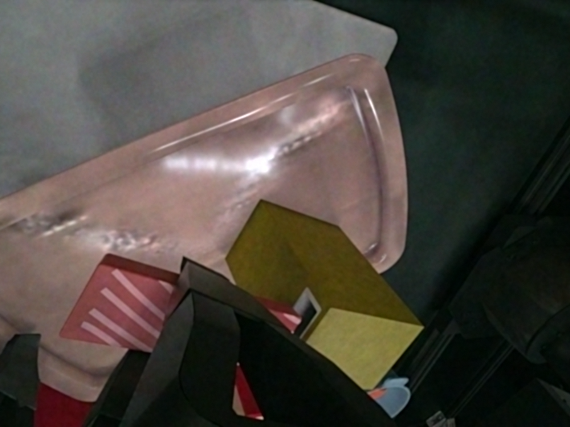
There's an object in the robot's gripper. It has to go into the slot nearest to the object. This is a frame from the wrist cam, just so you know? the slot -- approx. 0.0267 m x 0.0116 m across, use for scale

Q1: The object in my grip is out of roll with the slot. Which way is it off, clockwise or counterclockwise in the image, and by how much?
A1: Counterclockwise, by 9°.
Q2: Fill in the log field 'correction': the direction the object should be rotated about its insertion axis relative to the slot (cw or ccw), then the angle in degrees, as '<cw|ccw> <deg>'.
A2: cw 9
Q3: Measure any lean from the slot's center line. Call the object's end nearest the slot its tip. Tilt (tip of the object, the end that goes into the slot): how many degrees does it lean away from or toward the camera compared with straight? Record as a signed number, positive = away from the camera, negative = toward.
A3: 8°
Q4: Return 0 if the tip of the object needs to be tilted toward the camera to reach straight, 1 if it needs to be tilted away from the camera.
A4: 0
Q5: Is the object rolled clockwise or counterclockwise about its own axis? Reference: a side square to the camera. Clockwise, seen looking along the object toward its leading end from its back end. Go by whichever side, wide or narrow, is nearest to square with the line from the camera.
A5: clockwise
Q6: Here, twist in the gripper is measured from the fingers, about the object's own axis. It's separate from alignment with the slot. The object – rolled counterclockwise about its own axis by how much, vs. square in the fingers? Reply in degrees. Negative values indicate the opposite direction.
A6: 13
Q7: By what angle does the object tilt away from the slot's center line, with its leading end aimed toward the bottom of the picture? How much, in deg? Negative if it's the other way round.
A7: 3
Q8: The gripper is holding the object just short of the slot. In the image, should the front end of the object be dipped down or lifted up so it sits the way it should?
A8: up
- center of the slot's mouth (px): (294,326)
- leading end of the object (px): (280,337)
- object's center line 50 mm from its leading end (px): (169,312)
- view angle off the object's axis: 45°
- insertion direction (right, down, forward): [0.79, 0.27, 0.56]
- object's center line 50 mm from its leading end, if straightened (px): (158,319)
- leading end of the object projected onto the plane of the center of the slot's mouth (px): (292,338)
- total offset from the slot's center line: 5 mm
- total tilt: 8°
